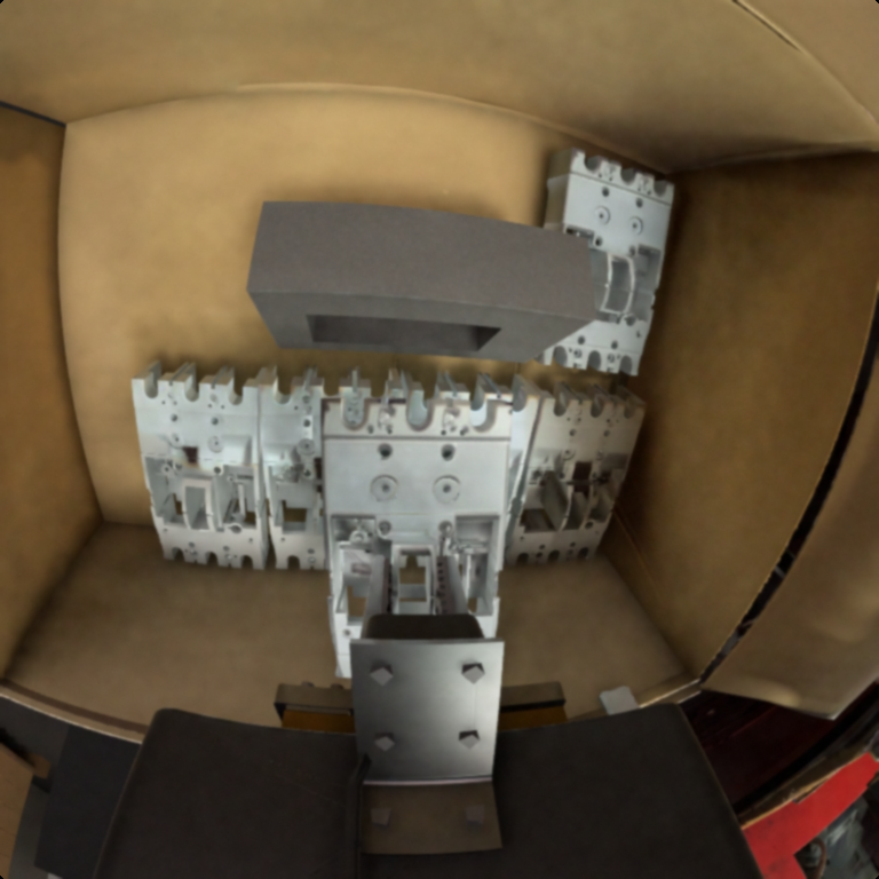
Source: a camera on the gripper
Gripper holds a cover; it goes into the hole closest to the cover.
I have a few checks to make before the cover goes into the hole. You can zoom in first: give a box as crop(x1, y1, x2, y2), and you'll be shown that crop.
crop(200, 220, 710, 730)
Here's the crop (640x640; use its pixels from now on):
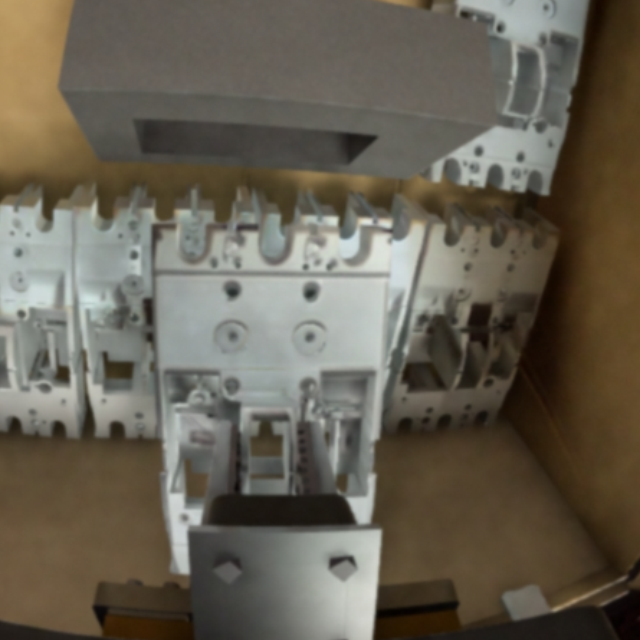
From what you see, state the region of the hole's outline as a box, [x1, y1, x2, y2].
[132, 118, 380, 165]
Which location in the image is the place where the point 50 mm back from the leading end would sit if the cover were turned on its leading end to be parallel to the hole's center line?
(268, 373)
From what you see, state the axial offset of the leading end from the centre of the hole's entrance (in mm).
27 mm
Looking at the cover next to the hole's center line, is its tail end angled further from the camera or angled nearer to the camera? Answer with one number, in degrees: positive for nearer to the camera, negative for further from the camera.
-11.9
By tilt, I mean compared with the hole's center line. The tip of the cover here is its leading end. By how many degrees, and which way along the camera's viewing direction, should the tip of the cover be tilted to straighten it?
11.9° away from the camera
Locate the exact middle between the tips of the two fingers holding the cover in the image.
(269, 450)
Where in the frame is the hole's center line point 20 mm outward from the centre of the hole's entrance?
(250, 199)
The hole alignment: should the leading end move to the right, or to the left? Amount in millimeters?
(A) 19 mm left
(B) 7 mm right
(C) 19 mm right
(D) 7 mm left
D
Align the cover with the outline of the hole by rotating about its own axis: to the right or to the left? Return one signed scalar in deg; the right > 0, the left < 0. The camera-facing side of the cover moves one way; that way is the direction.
+7.0
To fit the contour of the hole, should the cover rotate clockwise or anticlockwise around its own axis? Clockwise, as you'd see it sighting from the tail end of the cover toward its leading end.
Clockwise
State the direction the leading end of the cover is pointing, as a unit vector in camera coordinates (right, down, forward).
[0.03, -0.99, -0.13]
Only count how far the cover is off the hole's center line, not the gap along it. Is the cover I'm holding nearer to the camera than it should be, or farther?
It's farther than it should be.
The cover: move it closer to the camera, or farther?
Closer
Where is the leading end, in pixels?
(271, 223)
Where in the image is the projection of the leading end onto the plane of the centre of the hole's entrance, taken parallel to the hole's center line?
(273, 145)
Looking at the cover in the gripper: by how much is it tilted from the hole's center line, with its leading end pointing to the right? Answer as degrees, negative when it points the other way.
-0.2
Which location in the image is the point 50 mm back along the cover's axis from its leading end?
(268, 367)
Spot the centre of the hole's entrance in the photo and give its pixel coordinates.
(252, 142)
